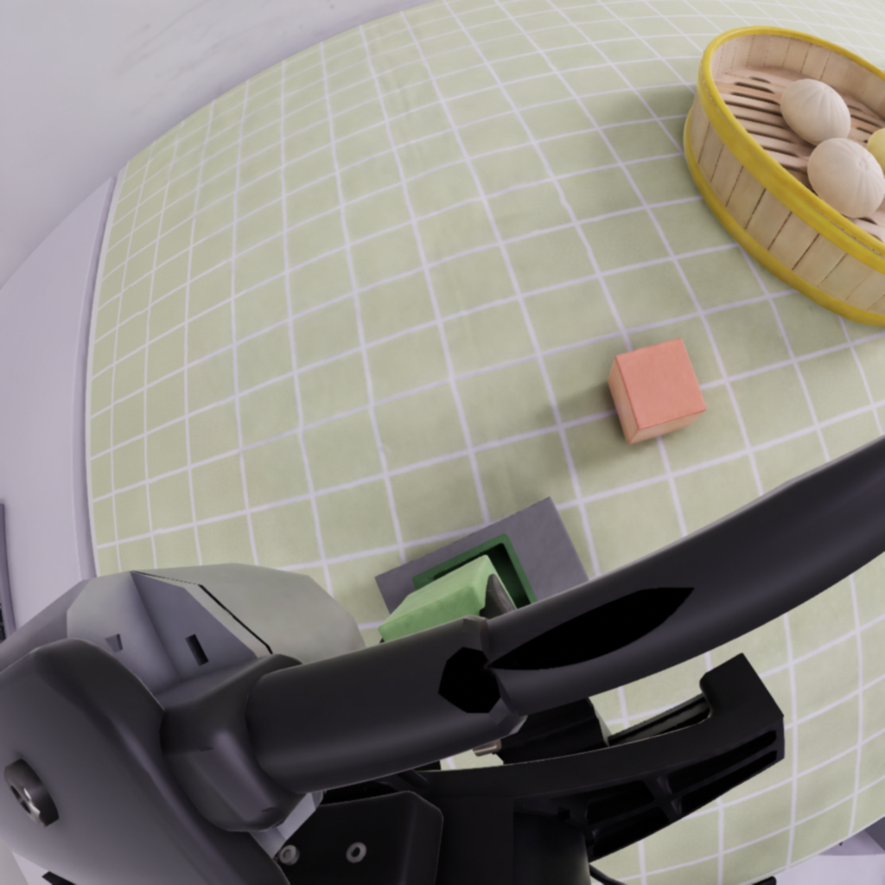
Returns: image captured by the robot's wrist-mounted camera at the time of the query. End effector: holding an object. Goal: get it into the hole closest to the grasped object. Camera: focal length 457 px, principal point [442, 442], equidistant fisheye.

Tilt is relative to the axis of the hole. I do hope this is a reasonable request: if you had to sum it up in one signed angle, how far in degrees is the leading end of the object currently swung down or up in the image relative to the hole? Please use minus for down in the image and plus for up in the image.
+9°
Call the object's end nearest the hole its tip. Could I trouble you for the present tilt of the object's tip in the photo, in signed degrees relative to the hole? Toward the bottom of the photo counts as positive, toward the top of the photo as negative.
-9°
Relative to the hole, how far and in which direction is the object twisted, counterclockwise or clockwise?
It's twisted 3° counterclockwise.
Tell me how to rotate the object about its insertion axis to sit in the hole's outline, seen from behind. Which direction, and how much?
Clockwise, 3 degrees
